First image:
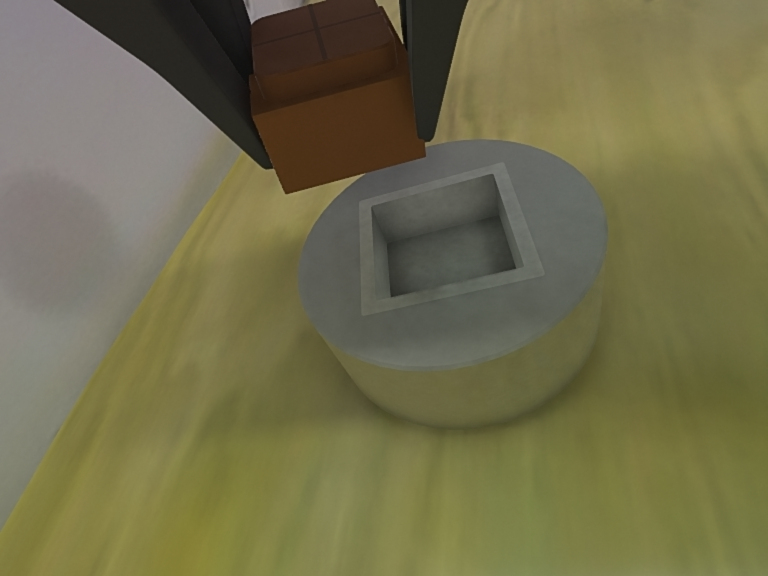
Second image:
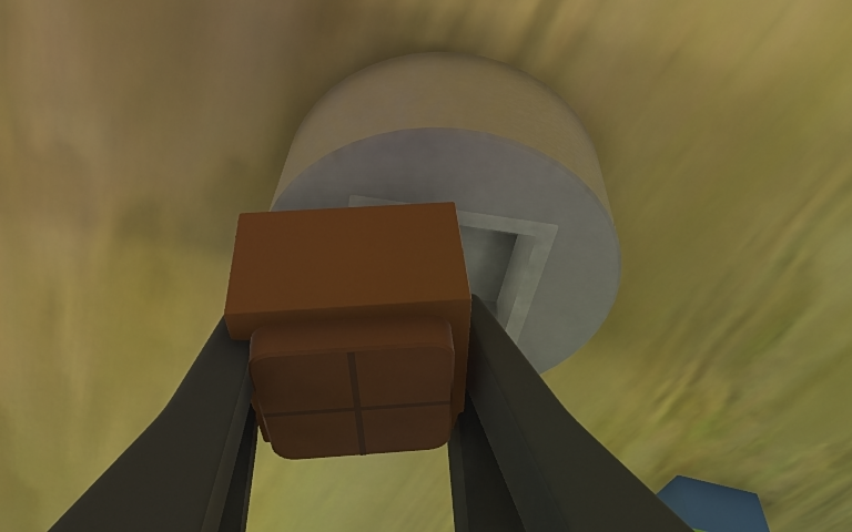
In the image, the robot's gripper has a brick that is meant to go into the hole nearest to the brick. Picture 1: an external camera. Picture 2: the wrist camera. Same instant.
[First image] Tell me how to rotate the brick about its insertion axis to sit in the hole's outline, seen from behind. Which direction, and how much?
Clockwise, 9 degrees

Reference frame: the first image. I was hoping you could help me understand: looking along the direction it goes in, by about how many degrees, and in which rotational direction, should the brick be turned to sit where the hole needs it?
9° clockwise

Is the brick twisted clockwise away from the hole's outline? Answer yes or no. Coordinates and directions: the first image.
No

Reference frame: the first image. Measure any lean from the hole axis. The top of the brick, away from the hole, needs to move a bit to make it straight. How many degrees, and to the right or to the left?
7° to the left

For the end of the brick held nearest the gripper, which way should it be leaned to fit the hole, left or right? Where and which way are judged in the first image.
left

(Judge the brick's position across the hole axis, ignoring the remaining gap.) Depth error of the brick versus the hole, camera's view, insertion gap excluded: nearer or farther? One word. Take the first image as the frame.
farther

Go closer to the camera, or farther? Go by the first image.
Closer.

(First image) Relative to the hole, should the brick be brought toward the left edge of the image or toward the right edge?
It should be brought toward the right edge.

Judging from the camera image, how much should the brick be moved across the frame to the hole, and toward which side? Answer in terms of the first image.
13.2 mm toward the right

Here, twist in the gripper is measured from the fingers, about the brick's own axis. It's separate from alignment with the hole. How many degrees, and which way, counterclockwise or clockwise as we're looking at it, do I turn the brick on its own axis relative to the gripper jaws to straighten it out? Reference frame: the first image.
9 degrees clockwise

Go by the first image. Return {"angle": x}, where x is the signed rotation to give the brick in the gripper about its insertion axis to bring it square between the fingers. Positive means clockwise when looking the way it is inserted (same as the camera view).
{"angle": 9}

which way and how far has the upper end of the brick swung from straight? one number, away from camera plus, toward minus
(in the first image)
-4°

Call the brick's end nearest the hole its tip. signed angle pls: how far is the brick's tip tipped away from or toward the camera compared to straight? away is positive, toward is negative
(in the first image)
+4°
